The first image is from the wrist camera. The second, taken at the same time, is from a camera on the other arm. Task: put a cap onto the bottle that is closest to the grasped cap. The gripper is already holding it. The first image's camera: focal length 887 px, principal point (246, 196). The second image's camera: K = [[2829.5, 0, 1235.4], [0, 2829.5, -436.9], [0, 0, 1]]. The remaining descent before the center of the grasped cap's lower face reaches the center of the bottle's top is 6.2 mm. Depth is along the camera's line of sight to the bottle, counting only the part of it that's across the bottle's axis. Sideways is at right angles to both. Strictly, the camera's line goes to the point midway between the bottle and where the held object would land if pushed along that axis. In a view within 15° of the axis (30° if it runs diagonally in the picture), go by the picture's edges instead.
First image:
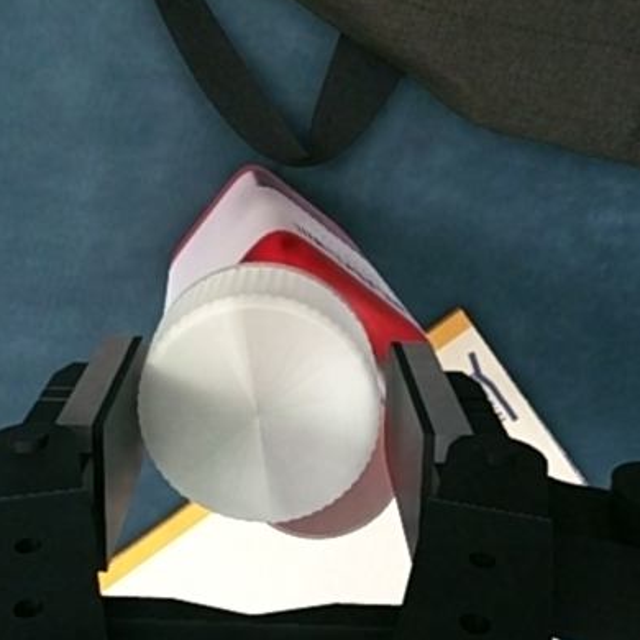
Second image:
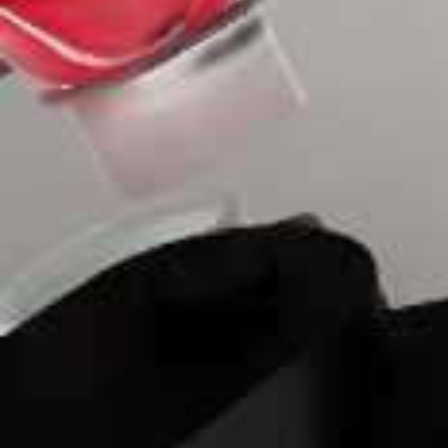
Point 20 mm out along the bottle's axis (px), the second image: (262, 247)
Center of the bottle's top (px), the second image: (210, 147)
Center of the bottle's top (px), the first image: (320, 458)
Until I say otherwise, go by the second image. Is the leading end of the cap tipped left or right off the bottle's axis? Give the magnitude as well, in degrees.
4° right
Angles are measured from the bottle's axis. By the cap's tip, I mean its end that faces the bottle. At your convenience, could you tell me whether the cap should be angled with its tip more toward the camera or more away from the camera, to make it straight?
Away
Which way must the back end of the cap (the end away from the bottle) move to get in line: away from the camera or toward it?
Toward it
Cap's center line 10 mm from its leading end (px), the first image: (260, 392)
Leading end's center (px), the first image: (262, 369)
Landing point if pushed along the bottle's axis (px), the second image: (99, 221)
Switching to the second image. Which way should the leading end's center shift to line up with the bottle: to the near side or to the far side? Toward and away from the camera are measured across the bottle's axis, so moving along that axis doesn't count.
Far side
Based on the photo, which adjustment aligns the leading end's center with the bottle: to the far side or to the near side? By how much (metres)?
0.0118 m to the far side
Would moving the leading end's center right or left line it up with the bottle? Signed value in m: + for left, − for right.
-0.0204
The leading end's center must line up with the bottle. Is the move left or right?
Right
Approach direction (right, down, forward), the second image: [-0.40, -0.90, -0.16]
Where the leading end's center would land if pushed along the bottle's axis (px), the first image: (259, 358)
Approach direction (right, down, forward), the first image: [-0.06, -0.16, 0.99]
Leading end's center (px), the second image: (116, 253)
